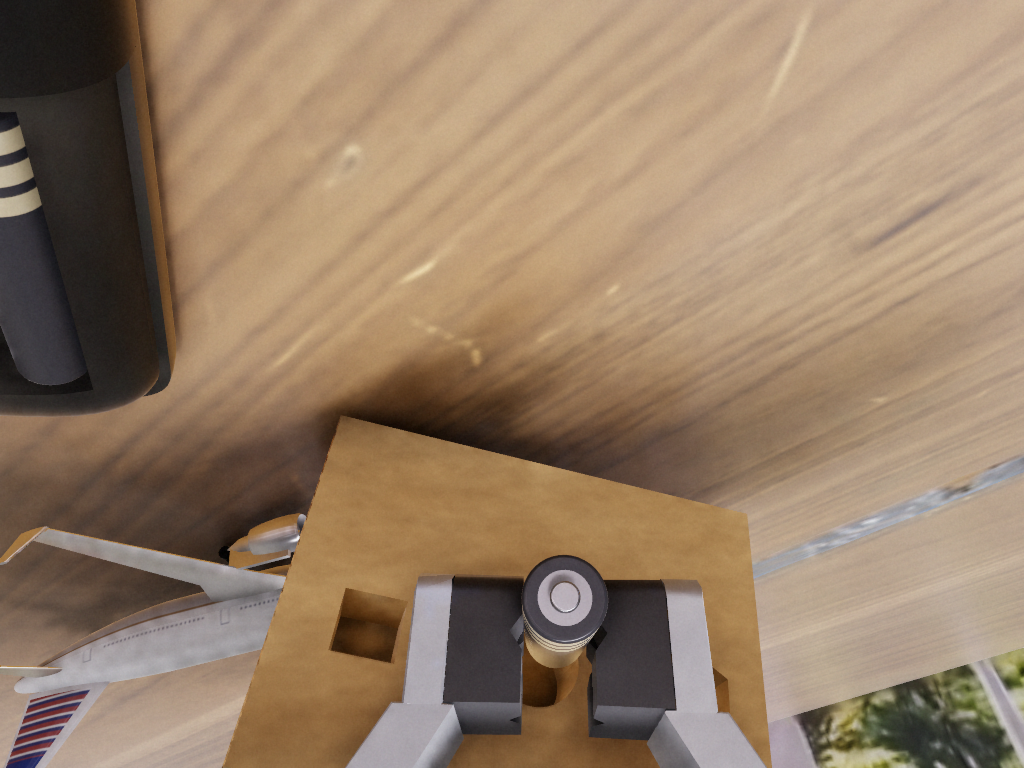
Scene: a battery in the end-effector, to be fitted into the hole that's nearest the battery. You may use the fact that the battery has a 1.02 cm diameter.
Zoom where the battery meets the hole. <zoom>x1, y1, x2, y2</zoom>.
<zoom>470, 498, 740, 768</zoom>
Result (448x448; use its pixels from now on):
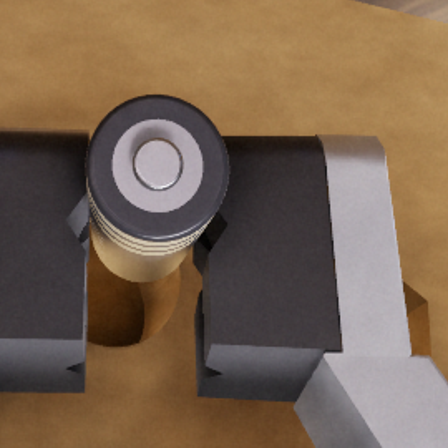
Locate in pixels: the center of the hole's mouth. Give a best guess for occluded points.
(109, 269)
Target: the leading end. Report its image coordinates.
(141, 229)
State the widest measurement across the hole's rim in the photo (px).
155
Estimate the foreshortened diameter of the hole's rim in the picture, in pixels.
138
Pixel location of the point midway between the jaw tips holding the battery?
(143, 142)
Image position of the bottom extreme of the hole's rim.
(110, 347)
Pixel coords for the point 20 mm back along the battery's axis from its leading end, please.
(147, 205)
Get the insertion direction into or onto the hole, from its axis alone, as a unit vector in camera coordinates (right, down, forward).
[-0.24, 0.61, 0.76]
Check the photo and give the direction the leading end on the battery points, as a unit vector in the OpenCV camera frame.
[0.03, 0.41, 0.91]
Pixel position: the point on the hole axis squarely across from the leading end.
(135, 236)
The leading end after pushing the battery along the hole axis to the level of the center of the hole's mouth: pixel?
(114, 262)
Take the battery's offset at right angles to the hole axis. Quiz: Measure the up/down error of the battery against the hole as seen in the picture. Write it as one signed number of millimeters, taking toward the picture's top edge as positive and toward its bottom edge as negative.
+0.8 mm
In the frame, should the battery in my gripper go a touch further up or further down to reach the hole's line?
down
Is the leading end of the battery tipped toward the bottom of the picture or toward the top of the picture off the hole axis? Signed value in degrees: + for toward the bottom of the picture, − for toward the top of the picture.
-15
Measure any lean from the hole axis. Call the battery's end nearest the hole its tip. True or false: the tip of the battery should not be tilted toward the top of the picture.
True
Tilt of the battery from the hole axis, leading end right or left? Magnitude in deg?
15° right
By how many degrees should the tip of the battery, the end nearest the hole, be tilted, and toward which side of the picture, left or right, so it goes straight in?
15° to the left
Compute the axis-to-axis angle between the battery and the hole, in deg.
21
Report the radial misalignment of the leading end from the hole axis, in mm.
1.0
